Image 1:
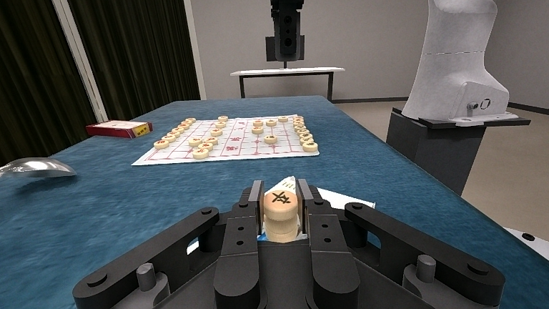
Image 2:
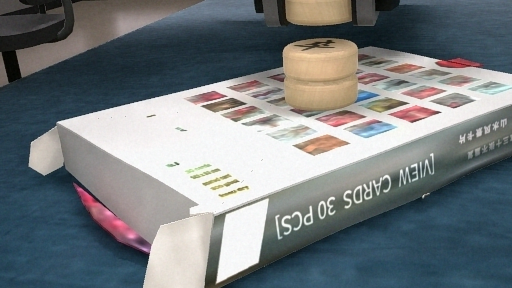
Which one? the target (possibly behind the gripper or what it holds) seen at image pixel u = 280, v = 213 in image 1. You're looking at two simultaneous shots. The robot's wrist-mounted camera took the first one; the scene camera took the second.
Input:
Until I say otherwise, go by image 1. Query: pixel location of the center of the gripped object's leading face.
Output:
[280, 209]
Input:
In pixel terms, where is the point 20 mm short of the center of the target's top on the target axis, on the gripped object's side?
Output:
[280, 190]
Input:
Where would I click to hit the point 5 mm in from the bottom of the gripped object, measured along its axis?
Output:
[280, 204]
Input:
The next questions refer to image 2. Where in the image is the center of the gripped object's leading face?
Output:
[322, 19]
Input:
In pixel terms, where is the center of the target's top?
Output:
[319, 45]
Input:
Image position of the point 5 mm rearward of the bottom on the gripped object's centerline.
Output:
[322, 4]
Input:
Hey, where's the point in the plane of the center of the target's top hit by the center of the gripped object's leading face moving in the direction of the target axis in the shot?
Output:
[323, 41]
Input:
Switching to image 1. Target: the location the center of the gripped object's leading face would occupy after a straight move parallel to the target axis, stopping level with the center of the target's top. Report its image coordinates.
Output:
[281, 218]
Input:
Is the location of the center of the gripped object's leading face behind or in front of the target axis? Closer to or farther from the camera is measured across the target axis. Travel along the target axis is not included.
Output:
in front
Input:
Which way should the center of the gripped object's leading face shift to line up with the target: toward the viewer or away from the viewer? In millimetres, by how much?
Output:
away, 6.0 mm
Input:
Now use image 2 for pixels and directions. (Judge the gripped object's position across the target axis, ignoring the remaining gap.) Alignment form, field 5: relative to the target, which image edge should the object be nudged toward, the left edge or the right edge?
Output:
Left edge
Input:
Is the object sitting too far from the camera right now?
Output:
Yes
